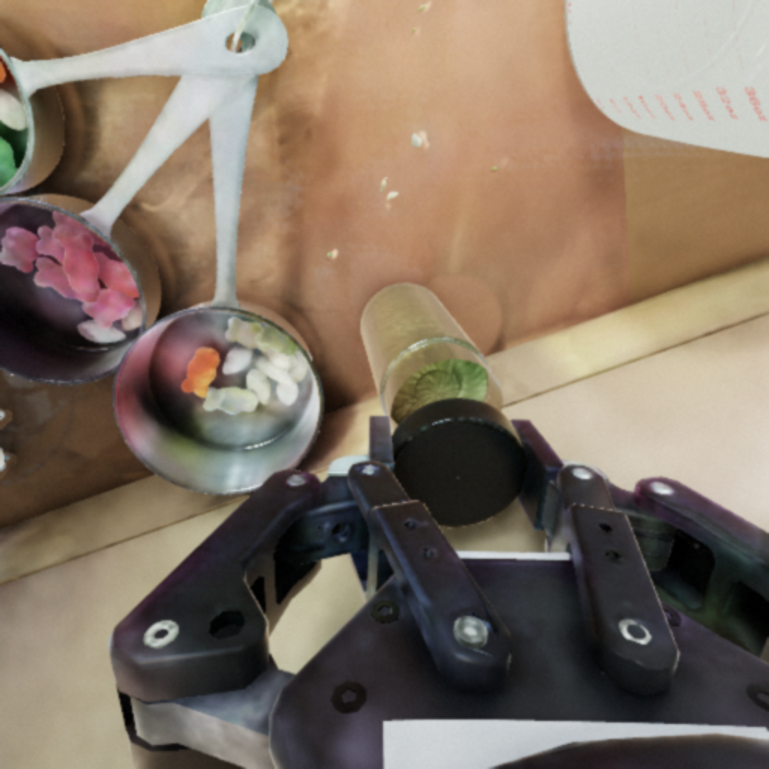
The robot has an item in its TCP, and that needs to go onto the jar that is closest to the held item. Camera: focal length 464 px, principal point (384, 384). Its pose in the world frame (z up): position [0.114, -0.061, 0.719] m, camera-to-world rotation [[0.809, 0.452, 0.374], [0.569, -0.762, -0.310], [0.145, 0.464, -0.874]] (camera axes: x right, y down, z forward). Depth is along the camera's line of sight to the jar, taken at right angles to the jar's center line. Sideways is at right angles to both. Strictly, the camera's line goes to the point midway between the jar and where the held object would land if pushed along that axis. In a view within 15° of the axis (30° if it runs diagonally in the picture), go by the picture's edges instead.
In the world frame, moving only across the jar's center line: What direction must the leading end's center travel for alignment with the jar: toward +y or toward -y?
+y
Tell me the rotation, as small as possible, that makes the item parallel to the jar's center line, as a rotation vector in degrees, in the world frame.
[-5, 6, 0]
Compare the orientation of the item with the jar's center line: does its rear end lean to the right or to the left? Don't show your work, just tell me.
left
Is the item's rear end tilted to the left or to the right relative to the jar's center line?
left
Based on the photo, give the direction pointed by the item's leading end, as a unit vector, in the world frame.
[0.10, 0.08, -0.99]
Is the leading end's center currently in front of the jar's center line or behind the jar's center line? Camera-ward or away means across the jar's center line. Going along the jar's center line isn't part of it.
behind
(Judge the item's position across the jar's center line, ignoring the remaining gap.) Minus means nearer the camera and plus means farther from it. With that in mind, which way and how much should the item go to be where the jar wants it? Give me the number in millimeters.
-11 mm
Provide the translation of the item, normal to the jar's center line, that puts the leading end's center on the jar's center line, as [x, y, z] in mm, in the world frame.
[-7.2, 9.7, 0.0]
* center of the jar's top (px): (438, 393)
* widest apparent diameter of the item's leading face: 132 px
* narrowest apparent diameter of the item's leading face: 105 px
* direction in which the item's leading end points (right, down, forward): [-0.02, -0.48, 0.88]
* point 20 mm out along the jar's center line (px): (452, 422)
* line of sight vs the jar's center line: 32.6°
